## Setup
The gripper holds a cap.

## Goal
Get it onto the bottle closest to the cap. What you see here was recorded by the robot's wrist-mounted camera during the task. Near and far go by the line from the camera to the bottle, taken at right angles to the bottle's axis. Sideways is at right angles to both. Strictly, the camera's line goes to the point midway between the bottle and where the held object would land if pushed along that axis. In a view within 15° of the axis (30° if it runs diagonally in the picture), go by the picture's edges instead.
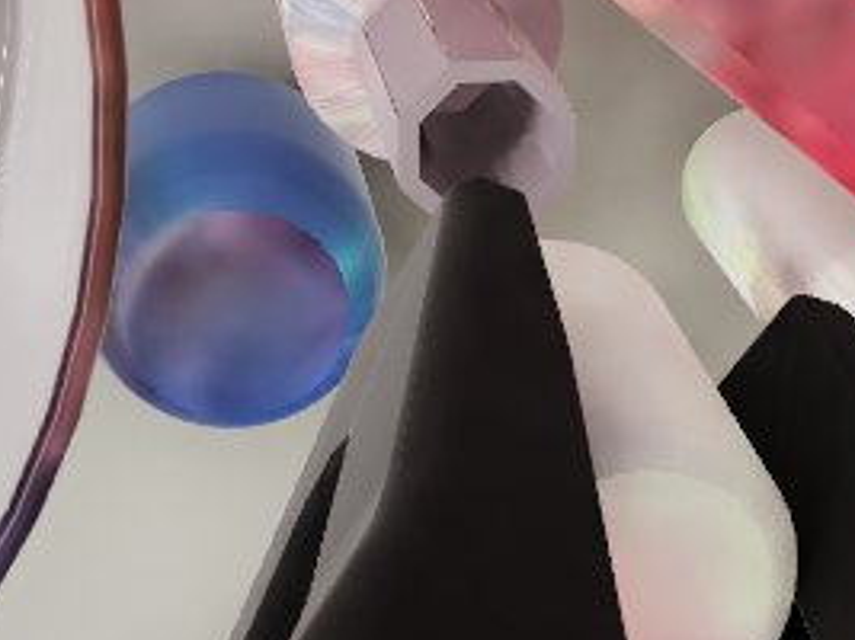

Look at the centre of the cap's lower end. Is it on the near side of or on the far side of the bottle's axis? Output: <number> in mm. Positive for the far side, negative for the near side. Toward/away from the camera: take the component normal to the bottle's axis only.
6.0

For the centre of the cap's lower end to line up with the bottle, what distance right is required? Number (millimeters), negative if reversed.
3.2

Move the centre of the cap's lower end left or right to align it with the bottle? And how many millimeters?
right, 3.2 mm

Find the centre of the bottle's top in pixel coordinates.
(487, 147)

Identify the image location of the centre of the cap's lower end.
(533, 365)

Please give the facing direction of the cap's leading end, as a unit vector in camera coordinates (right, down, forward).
[-0.18, -0.39, 0.90]

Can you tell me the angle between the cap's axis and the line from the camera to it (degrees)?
27°

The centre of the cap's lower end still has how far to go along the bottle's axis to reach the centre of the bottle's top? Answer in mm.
19.7 mm

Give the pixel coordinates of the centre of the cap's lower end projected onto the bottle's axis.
(542, 257)

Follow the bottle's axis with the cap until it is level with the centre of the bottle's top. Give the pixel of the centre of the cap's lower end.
(480, 242)

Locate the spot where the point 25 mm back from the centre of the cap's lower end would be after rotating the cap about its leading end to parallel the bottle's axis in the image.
(631, 590)
